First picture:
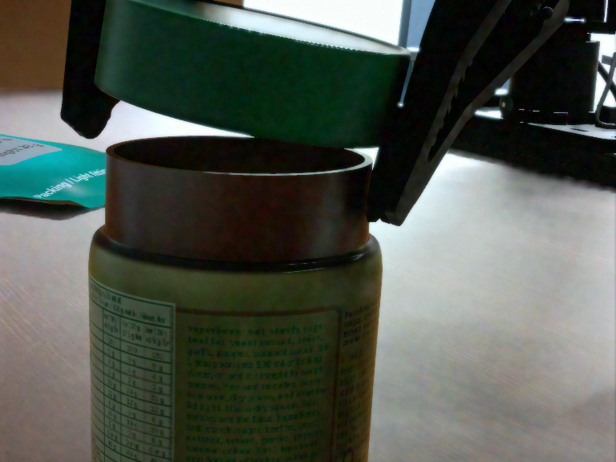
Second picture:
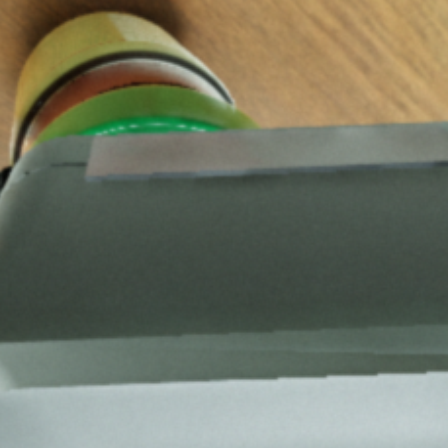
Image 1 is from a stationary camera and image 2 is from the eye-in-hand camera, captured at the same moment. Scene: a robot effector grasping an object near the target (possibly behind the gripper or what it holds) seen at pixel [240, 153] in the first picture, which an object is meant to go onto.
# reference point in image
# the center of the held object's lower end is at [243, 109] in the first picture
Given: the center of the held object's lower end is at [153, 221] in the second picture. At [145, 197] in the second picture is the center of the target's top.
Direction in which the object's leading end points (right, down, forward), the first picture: [-0.21, 0.95, 0.24]
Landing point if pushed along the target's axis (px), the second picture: [145, 202]
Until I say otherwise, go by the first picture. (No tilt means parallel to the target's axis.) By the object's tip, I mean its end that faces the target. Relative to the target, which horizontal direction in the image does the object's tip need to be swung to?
Right
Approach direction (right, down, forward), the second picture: [-0.19, -0.31, 0.93]
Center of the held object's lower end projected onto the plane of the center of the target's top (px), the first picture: [242, 152]
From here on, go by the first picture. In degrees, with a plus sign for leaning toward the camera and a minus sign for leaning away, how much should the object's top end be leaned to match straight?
-2°
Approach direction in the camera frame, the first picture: [-0.04, 0.98, 0.21]
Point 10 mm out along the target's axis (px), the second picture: [153, 217]
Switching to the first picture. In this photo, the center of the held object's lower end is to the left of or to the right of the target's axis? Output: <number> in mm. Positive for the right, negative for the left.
0.5
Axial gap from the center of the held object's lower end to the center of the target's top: 9.6 mm
